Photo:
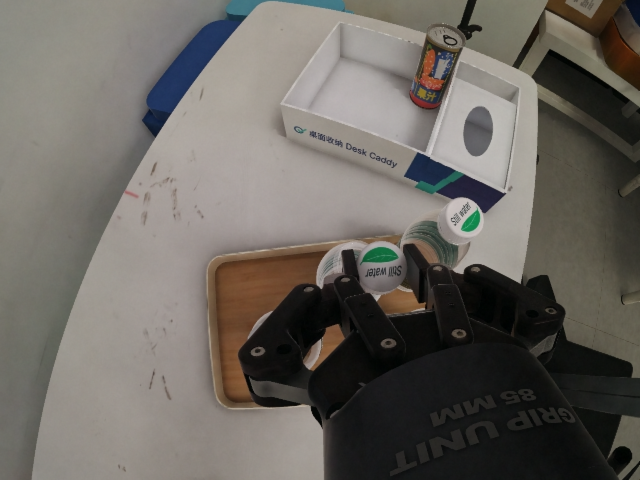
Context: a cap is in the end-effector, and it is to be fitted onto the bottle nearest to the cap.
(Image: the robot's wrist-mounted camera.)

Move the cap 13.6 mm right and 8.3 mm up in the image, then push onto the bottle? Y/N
No. That move goes the wrong way. Tilt the cap's back end 2° up in the image, pivoting on its lower end. Shift the cap 13.6 mm left and 8.3 mm up in the image. Then push it straight on.
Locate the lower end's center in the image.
(379, 270)
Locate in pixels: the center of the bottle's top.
(357, 258)
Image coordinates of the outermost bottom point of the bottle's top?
(358, 278)
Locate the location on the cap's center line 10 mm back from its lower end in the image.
(380, 267)
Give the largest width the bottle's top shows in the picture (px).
39
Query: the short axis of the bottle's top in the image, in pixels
37
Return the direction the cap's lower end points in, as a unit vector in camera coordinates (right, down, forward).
[0.06, 0.25, 0.97]
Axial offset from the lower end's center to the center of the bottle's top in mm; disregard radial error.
Unclear when looking along the axis: probably 0 to 17 mm. A side view would help.
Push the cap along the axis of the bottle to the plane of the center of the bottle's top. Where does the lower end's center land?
(378, 270)
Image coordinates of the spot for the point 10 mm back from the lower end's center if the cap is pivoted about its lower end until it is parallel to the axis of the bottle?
(381, 266)
